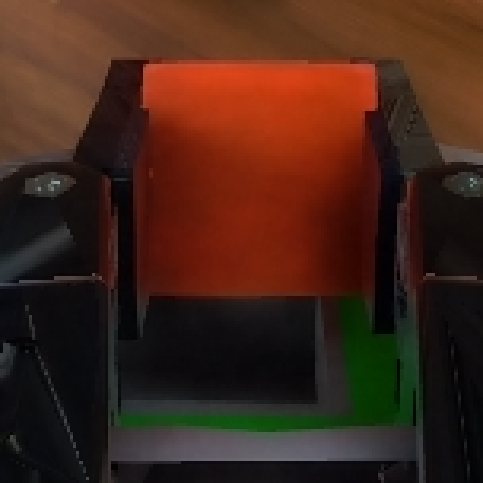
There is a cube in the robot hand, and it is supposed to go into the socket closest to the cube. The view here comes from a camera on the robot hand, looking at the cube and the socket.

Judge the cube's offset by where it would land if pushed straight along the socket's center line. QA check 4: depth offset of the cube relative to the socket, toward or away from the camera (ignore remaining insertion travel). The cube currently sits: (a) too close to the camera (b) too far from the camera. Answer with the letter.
b
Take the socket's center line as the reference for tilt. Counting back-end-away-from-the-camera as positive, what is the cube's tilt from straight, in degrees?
16 degrees
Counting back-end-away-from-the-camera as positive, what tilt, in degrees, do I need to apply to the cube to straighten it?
-16 degrees
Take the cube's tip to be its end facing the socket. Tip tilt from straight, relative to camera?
16° toward the camera.
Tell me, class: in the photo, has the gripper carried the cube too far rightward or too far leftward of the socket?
It has carried it too far rightward.
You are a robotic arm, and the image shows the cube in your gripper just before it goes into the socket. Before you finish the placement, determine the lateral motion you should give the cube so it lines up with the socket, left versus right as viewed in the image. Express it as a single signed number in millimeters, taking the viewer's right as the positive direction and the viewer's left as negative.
-6 mm
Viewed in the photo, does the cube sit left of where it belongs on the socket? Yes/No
No
